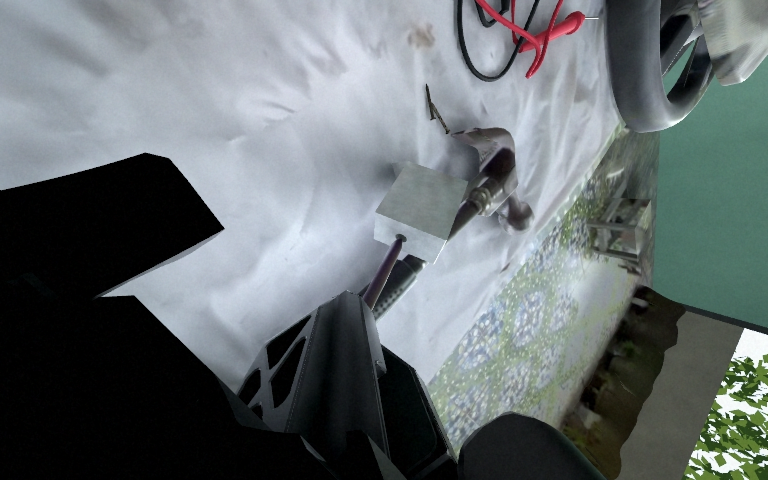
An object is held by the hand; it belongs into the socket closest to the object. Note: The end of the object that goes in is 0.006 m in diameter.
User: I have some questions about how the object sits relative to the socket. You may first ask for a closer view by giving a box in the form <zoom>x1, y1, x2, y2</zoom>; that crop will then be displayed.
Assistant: <zoom>350, 210, 450, 310</zoom>
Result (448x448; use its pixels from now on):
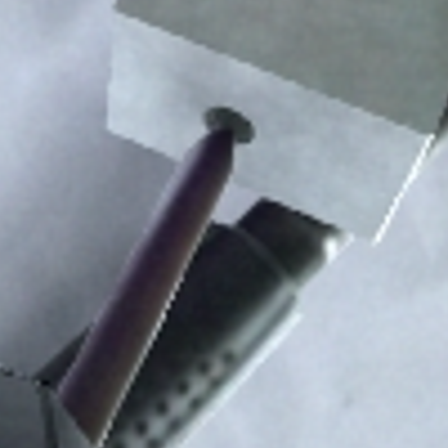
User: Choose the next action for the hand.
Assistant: Swing the object's back end 5 degrees away from the viewer, pivoting on its leading end. Then push it straight in.
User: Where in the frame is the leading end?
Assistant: (224, 133)
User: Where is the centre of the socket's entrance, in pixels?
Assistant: (228, 125)
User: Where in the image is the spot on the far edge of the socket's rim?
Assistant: (221, 139)
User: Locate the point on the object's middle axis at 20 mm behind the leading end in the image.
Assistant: (159, 260)
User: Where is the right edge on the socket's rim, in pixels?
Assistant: (253, 138)
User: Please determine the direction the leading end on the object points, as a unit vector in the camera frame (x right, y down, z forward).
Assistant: [0.39, -0.68, 0.62]
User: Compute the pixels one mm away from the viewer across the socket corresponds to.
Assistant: 4.8
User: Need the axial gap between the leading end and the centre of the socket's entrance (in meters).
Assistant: 0.001
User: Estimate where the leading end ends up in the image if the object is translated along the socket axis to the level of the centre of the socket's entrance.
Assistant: (227, 126)
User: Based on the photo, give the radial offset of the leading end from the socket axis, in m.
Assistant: 0.000
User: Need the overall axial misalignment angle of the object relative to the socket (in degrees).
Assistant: 5
